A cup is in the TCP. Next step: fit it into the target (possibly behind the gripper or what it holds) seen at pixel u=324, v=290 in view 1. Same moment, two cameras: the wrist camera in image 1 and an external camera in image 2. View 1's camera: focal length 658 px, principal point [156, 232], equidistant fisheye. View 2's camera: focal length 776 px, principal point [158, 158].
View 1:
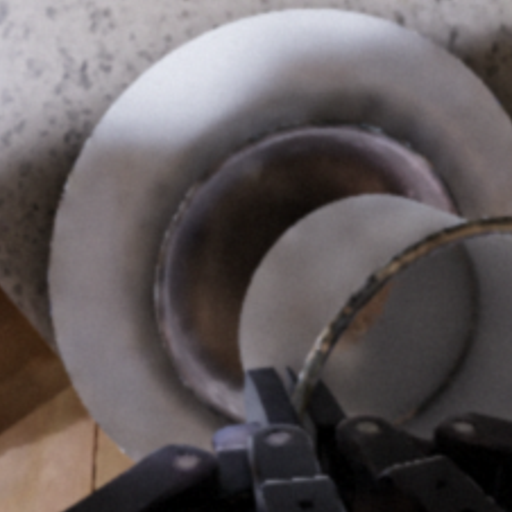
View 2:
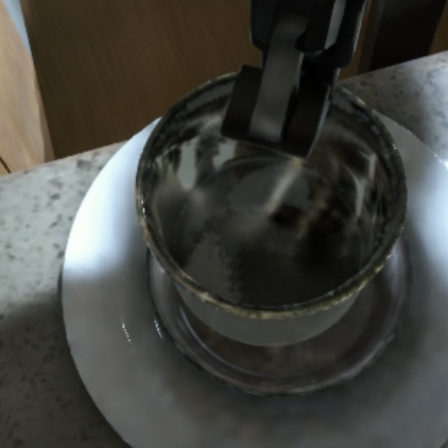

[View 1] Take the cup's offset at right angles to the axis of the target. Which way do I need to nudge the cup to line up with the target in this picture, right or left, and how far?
Left, 5.3 mm
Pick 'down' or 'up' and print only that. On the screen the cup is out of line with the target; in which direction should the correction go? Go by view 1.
up
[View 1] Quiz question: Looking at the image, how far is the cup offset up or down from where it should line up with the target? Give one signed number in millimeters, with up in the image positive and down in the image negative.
-3.7 mm
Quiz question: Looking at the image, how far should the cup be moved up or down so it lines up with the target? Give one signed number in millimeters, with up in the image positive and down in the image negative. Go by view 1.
+3.7 mm
